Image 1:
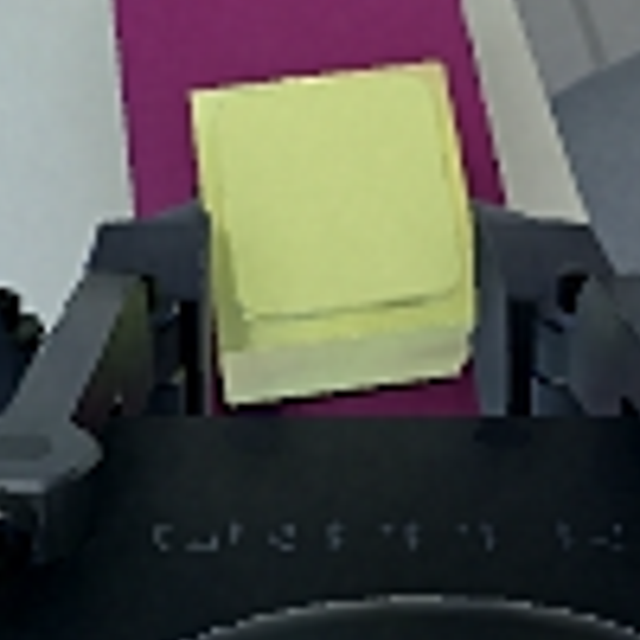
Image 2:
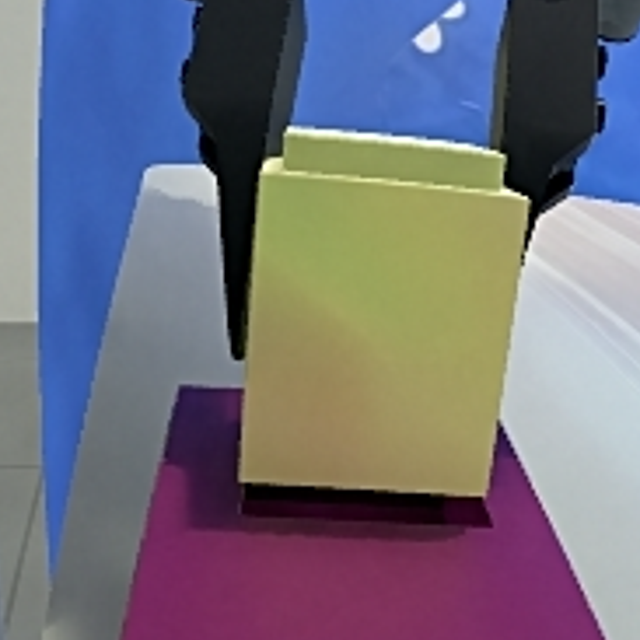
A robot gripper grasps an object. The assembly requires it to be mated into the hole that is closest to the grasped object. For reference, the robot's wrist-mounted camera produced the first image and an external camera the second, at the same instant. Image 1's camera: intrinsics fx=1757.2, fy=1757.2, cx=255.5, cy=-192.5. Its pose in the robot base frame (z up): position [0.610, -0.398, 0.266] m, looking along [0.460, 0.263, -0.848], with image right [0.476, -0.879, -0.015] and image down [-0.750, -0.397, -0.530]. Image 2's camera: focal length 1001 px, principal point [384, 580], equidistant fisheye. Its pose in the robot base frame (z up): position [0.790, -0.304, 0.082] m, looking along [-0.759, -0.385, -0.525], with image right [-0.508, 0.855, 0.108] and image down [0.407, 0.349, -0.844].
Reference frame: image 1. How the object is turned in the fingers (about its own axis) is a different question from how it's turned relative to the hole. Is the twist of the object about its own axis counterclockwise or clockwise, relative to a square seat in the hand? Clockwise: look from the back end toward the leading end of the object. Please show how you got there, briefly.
Across its leading end, its midline runs from [213, 287] to [438, 257]
Square in the fingers, that would run from [212, 272] to [440, 272]
So it's rolled about 7° counterclockwise
Answer: Counterclockwise

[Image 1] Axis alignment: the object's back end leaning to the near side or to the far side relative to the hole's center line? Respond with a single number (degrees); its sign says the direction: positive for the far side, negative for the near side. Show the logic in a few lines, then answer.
If it were straight, the object would be seen about 17° from end-on
It's seen about 13° from end-on
Its back end leans 17 - 13 = 4° to the near side, so its leading end points to the far side
Answer: -4

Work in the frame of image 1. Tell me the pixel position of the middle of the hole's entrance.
[321, 279]

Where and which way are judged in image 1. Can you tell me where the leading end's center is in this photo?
[326, 272]

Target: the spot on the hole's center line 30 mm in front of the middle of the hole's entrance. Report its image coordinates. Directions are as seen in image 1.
[325, 207]

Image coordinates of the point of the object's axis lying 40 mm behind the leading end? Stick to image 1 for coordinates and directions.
[335, 197]

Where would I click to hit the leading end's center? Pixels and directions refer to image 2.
[356, 447]

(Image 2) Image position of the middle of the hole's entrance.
[359, 465]

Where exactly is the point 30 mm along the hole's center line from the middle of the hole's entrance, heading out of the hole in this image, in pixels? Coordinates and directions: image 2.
[382, 259]

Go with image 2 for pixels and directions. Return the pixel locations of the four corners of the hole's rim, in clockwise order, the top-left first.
[246, 414], [454, 426], [493, 527], [240, 515]

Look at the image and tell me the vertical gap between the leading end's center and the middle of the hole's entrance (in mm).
2.8 mm

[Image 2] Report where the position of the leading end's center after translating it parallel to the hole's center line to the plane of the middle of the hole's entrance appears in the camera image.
[354, 465]

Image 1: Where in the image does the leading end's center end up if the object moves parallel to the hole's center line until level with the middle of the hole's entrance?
[326, 278]
